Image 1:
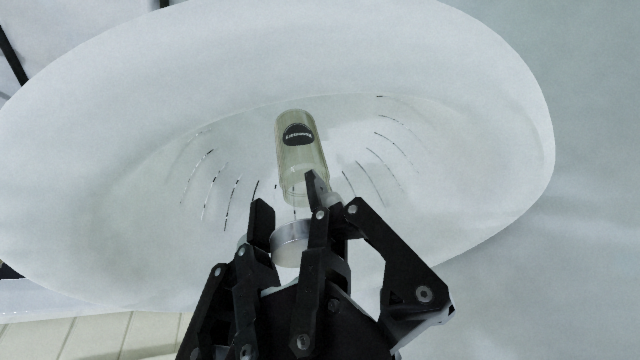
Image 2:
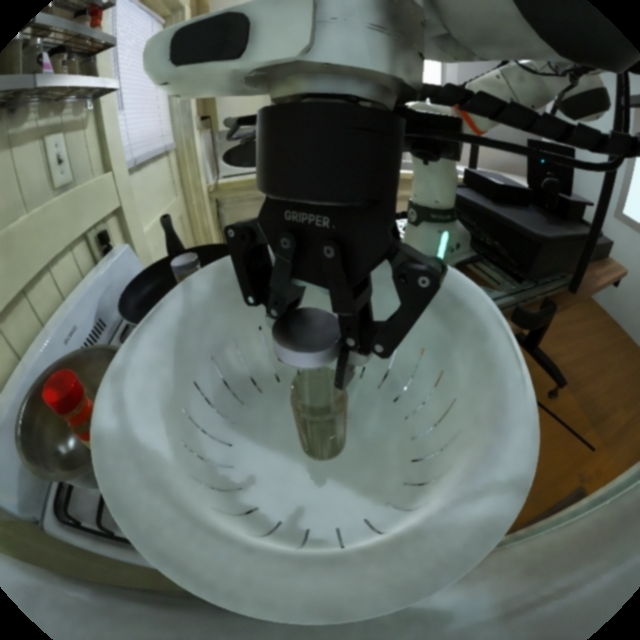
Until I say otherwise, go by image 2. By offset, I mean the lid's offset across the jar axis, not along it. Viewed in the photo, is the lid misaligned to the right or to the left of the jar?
Left
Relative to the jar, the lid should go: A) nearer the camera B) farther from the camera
A
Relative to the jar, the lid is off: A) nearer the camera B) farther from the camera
B
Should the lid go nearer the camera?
Yes
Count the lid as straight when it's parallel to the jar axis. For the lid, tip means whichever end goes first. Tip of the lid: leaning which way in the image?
Left
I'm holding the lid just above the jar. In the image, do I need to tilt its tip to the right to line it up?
Yes
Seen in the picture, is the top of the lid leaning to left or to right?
right
